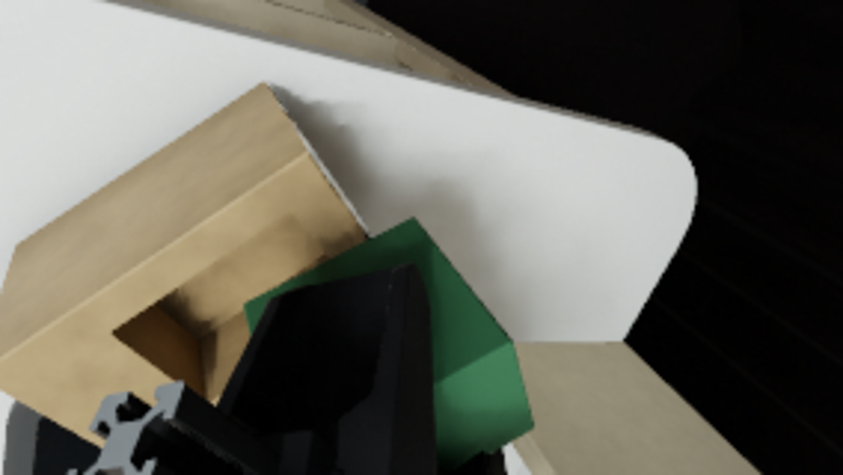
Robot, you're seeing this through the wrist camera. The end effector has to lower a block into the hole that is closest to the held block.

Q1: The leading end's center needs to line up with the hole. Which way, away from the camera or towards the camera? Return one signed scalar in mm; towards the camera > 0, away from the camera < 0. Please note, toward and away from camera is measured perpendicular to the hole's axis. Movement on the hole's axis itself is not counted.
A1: -1.8

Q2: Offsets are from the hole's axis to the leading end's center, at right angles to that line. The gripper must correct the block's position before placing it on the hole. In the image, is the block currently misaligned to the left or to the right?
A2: To the right

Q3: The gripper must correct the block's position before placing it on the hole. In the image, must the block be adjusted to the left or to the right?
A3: To the left

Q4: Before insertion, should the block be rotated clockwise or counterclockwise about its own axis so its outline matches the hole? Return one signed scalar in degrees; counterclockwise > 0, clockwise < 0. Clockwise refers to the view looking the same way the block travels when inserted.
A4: +9

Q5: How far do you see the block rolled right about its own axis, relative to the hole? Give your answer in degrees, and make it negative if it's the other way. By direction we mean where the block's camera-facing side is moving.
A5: +9
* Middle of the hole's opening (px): (245, 314)
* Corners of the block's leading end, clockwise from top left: (241, 302), (414, 214), (443, 297), (292, 377)
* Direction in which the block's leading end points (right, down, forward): [-0.37, -0.48, 0.80]
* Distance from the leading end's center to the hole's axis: 21.8 mm
